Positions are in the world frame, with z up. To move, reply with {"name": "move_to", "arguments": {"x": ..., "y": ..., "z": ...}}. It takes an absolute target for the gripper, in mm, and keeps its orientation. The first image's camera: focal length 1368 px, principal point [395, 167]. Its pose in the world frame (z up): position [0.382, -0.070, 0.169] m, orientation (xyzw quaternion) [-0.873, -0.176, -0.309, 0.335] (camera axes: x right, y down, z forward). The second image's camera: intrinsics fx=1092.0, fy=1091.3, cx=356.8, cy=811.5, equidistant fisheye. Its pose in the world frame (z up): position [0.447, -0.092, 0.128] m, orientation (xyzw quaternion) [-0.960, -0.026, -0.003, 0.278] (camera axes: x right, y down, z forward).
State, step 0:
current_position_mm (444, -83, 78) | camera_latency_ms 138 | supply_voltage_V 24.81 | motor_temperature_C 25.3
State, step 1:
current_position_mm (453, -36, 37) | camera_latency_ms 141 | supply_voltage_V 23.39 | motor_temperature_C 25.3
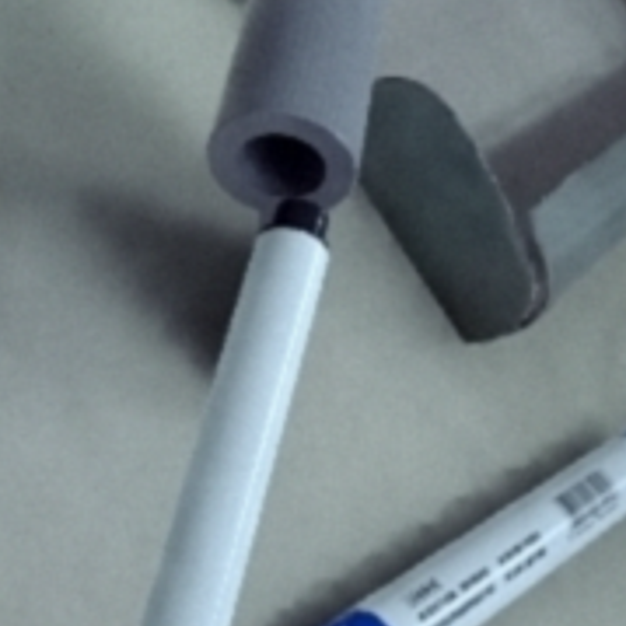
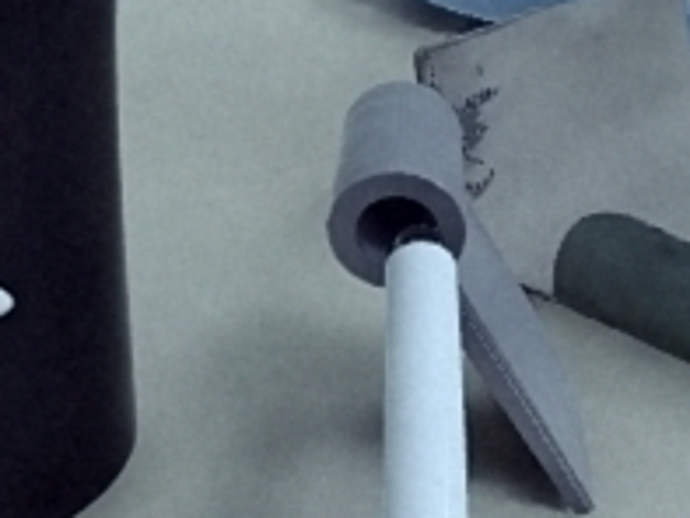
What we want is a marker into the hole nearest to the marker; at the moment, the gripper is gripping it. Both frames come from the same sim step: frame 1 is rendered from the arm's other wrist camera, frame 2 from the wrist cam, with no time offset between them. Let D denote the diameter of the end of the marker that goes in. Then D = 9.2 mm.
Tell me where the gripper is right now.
(453, -36, 37)
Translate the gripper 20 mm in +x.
{"name": "move_to", "arguments": {"x": 473, "y": -36, "z": 37}}
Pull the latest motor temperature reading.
25.3 C
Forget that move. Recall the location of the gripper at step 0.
(444, -83, 78)
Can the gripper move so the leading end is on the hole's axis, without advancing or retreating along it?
{"name": "move_to", "arguments": {"x": 450, "y": -36, "z": 35}}
